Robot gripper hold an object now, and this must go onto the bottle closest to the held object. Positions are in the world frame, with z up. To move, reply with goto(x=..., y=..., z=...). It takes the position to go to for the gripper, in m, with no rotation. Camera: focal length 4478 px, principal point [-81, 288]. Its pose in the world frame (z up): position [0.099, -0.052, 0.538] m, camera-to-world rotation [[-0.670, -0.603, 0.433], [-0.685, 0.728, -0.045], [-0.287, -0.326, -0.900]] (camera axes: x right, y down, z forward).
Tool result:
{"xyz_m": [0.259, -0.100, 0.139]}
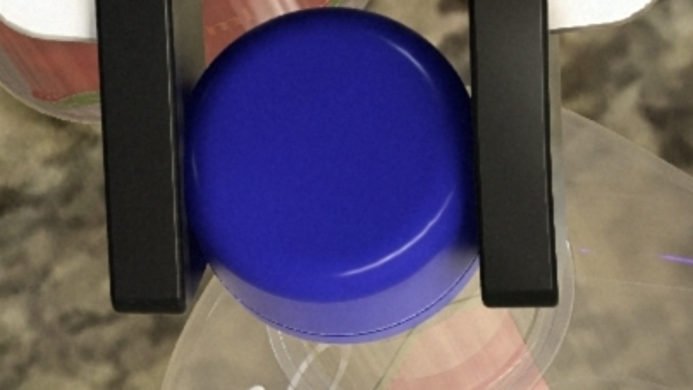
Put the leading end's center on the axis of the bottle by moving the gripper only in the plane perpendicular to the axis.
goto(x=0.256, y=-0.101, z=0.139)

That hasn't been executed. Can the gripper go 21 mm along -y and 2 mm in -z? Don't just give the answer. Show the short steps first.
Now at [0.259, -0.100, 0.139]
Move by [0.000, -0.021, -0.002]
x: 0.259 + 0.000 = 0.259
y: -0.100 - 0.021 = -0.121
z: 0.139 - 0.002 = 0.137
Answer: goto(x=0.259, y=-0.121, z=0.137)
